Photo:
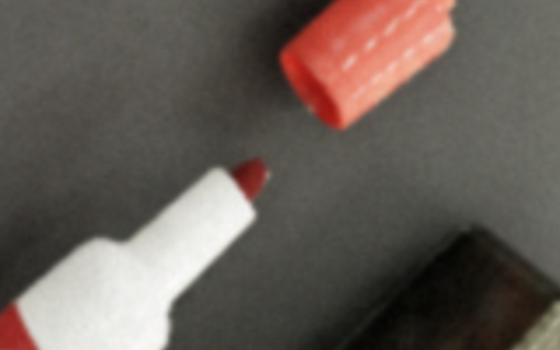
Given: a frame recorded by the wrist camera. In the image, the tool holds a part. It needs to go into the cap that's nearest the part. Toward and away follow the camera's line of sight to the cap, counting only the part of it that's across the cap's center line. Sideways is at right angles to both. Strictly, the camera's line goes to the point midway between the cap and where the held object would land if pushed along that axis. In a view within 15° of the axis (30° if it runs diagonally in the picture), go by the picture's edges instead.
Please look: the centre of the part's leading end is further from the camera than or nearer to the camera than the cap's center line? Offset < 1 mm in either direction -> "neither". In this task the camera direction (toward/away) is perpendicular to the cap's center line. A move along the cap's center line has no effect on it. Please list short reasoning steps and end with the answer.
Leading end at (263, 165), cap at (310, 90)
Gap along the axis ≈ 14.4 mm
Pushed straight in, it lands at (335, 102)
Its miss has a component of 12.2 px nearer to the camera
Scale that way ≈ 1.87 px/mm
Offset = 12.2 / 1.87 = 6.5 mm
Final answer: nearer

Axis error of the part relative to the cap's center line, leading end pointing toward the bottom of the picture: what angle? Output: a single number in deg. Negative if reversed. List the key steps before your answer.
Leading end at (263, 165)
20 mm back along its center line: (151, 269)
If it were straight, that would be at (149, 265)
The difference has a component of 4.6 px toward the bottom of the picture
At about 7.81 px/mm, that's 4.6 / 7.81 = 0.6 mm
Its rear end leans asin(0.6 / 20) = 2° that way, so its leading end points toward the top of the picture
Final answer: -2
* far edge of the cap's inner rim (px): (302, 98)
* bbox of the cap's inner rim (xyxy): [283, 54, 339, 125]
